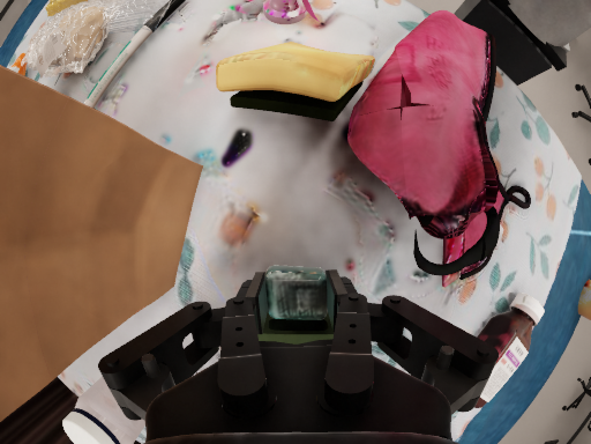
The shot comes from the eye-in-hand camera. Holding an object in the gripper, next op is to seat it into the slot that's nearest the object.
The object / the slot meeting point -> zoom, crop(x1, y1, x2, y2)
crop(260, 210, 380, 330)
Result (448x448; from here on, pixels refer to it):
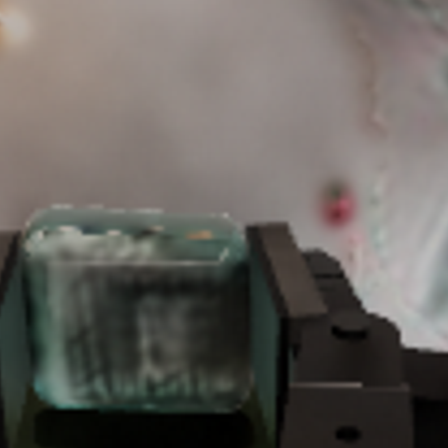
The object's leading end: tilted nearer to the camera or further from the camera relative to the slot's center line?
further
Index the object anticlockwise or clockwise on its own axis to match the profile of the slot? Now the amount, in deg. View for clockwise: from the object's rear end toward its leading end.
anticlockwise, 2 degrees
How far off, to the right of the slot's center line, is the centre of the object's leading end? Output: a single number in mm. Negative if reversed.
0
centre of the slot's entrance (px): [143, 428]
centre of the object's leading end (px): [141, 396]
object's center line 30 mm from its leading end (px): [146, 228]
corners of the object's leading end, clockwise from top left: [47, 373], [237, 379], [243, 418], [38, 412]
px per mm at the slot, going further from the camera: 2.5
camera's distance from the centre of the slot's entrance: 16.5 cm
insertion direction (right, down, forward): [-0.02, 1.00, 0.05]
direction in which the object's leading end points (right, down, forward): [-0.02, 0.99, 0.15]
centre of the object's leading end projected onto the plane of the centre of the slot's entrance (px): [140, 428]
